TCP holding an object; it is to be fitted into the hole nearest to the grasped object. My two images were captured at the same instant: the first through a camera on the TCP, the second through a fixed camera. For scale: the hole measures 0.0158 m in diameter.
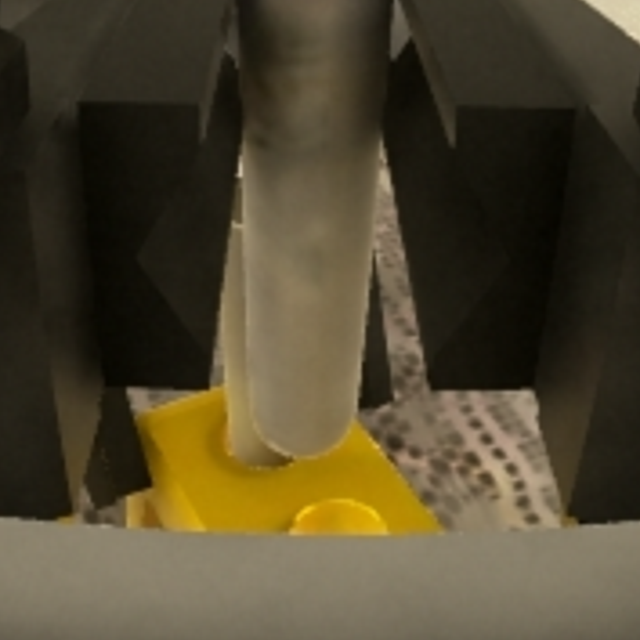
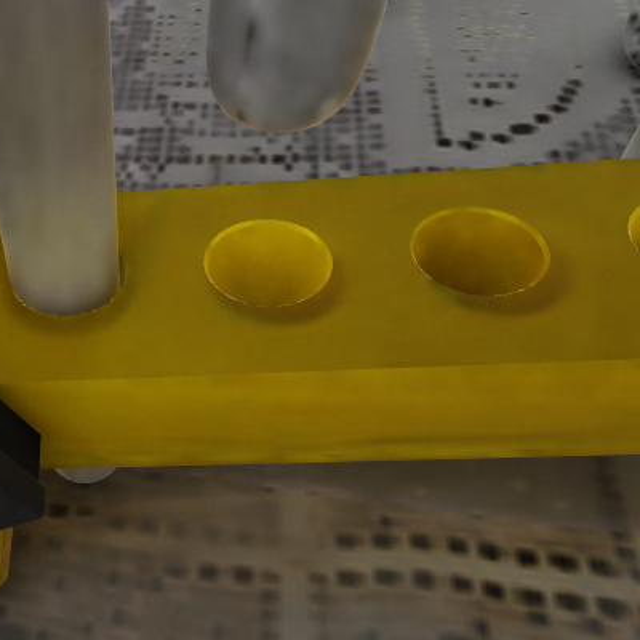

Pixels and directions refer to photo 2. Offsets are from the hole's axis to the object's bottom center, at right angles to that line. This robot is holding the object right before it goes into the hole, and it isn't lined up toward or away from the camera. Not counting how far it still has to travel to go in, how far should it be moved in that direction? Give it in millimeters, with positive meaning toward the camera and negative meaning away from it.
-6.3 mm
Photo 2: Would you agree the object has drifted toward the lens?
Yes
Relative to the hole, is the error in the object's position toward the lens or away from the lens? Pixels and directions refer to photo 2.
Toward the lens
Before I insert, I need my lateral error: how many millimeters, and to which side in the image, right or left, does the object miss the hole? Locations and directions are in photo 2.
1.9 mm, left
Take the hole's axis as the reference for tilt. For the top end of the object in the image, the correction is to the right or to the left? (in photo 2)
left
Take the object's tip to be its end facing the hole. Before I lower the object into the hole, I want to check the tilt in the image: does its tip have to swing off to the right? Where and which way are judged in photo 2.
Yes
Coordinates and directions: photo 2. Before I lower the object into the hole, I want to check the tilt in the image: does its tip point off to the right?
No
